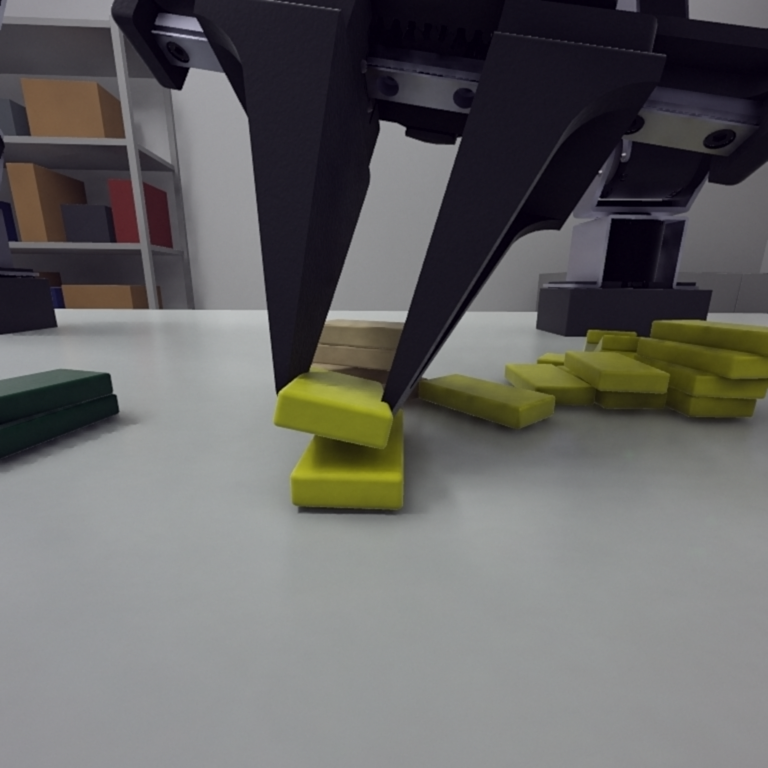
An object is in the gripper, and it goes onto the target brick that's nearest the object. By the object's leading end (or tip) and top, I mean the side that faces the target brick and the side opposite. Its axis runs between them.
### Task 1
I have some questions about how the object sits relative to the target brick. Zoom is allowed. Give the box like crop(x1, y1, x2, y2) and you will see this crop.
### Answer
crop(210, 310, 480, 580)
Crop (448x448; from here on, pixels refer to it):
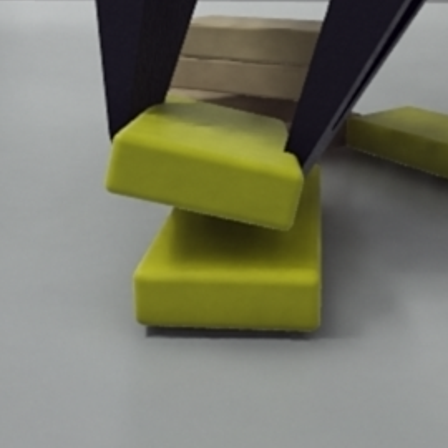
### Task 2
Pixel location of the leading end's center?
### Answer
[209, 172]
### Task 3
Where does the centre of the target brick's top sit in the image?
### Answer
[243, 205]
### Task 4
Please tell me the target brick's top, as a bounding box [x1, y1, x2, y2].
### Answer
[122, 159, 323, 278]
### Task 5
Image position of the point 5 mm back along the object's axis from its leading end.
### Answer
[217, 138]
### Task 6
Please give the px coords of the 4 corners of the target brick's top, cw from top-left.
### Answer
[198, 159], [323, 162], [316, 278], [122, 270]
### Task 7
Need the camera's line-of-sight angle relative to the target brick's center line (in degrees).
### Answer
68.5°
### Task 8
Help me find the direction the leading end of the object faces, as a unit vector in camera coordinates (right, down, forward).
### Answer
[-0.24, 0.96, 0.13]
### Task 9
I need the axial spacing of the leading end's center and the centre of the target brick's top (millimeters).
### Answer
5 mm
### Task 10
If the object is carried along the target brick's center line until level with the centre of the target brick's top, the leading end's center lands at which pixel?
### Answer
[209, 202]
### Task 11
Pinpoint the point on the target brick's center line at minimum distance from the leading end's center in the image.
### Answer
[243, 174]
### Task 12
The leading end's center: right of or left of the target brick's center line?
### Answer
Left
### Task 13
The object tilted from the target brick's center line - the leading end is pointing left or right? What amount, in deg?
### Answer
Left, 13.7°
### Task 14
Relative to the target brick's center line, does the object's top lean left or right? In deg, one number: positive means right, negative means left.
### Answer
13.7
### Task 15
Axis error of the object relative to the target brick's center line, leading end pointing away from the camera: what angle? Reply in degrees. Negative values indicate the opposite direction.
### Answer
-5.3
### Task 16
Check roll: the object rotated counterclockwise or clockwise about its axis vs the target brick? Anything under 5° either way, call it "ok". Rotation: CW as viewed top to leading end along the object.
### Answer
Counterclockwise
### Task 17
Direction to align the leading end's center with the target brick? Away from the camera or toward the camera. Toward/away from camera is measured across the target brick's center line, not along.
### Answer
Toward
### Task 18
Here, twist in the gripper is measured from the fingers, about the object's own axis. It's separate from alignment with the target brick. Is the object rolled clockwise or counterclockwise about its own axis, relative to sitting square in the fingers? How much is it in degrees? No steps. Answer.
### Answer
Counterclockwise, 12.2°
